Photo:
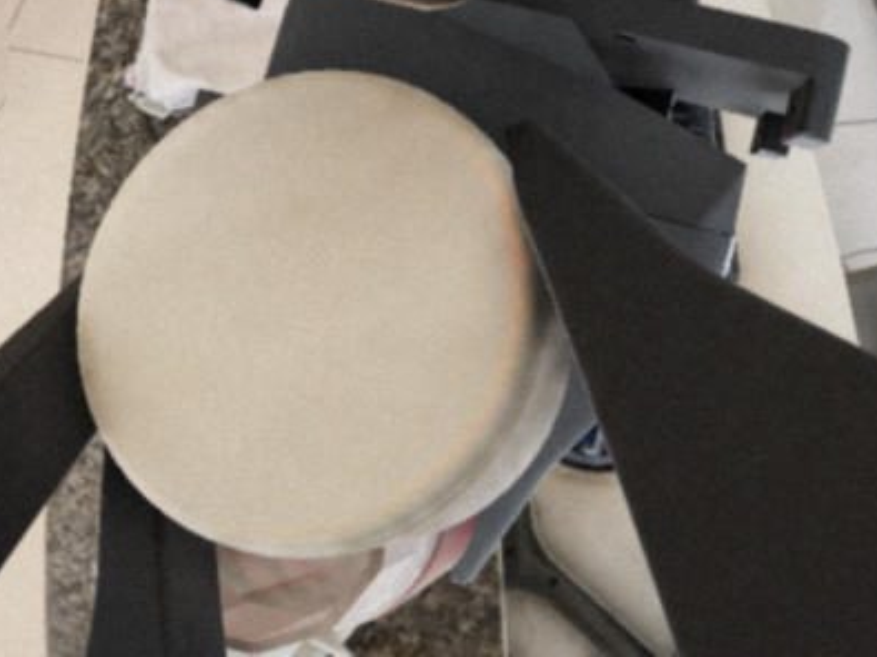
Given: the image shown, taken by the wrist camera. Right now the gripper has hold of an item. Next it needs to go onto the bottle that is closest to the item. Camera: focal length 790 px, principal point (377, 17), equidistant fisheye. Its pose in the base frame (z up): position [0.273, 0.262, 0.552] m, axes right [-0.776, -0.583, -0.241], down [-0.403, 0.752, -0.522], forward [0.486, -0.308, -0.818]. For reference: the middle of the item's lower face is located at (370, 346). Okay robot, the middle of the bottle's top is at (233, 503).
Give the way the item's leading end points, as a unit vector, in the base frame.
[-0.07, -0.02, -1.00]

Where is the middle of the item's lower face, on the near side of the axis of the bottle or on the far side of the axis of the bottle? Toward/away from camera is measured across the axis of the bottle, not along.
near side

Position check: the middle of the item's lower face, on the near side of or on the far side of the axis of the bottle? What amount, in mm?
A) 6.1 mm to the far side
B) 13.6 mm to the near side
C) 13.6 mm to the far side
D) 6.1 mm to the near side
B

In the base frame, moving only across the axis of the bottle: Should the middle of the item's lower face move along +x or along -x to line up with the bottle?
+x

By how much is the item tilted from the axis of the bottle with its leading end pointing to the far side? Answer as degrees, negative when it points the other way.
-4.0

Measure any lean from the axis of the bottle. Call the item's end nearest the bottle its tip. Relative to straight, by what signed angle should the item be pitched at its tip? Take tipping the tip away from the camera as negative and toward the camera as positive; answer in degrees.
-4.0°

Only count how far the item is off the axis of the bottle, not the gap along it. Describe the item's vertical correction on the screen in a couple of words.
Move it down

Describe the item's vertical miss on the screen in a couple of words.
Too far up
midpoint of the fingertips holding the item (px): (330, 236)
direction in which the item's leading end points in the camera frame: [0.31, 0.53, 0.79]
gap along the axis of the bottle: 4.3 mm
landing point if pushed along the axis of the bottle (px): (381, 352)
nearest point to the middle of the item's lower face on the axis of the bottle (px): (215, 504)
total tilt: 4.1°
